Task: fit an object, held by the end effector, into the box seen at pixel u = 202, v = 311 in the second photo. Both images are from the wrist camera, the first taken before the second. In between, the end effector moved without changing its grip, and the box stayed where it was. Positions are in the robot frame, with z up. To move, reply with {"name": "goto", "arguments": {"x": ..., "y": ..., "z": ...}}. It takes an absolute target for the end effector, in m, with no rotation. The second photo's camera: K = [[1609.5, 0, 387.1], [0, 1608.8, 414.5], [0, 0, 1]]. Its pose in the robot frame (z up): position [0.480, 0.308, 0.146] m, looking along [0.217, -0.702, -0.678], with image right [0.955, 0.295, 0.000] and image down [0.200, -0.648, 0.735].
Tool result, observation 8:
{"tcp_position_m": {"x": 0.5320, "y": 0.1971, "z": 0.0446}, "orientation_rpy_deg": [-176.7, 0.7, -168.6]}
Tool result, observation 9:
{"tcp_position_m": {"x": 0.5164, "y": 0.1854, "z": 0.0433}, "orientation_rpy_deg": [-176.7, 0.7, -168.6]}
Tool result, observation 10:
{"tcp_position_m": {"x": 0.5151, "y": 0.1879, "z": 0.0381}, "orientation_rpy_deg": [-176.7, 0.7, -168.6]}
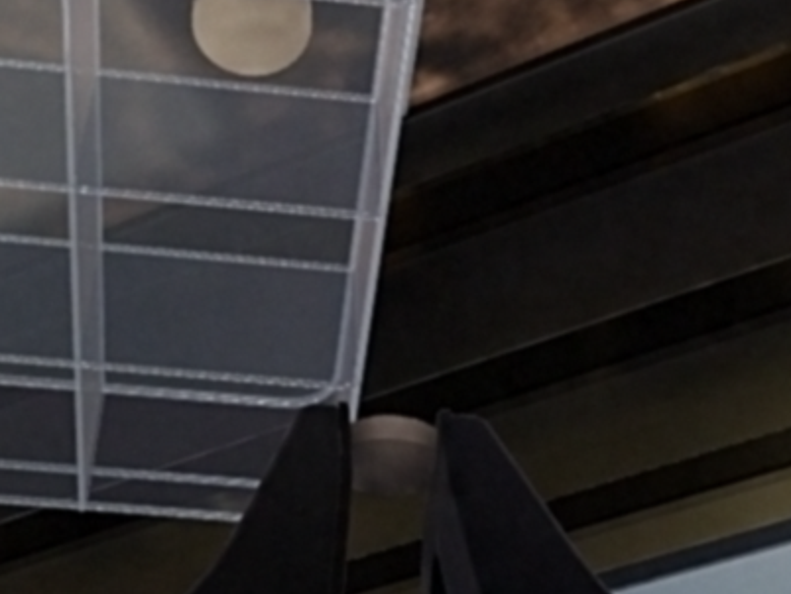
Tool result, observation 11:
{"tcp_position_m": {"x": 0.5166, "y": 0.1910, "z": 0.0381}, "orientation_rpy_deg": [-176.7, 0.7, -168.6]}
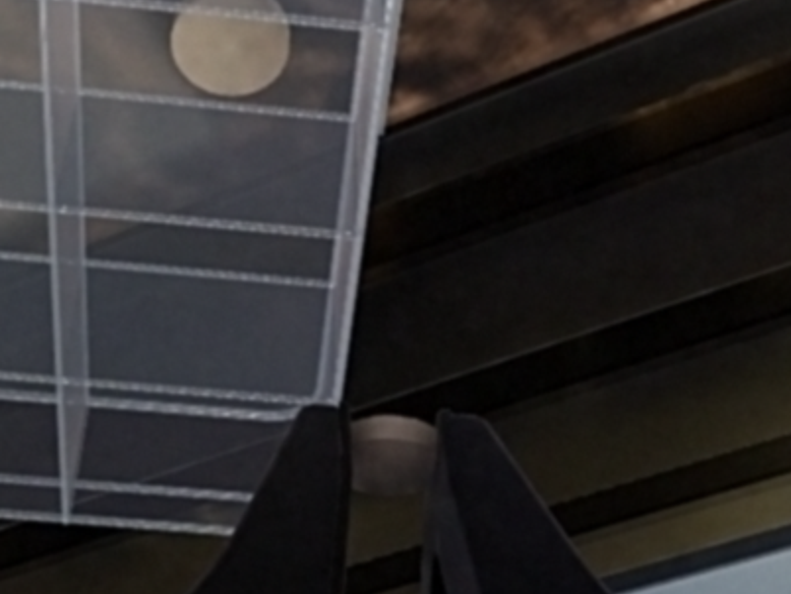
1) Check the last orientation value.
[-176.7, 0.7, -168.6]
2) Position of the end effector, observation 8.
{"x": 0.5320, "y": 0.1971, "z": 0.0446}
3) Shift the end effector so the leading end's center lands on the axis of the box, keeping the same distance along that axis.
{"name": "goto", "arguments": {"x": 0.4970, "y": 0.1871, "z": 0.0381}}
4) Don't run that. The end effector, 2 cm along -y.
{"name": "goto", "arguments": {"x": 0.5166, "y": 0.1710, "z": 0.0381}}
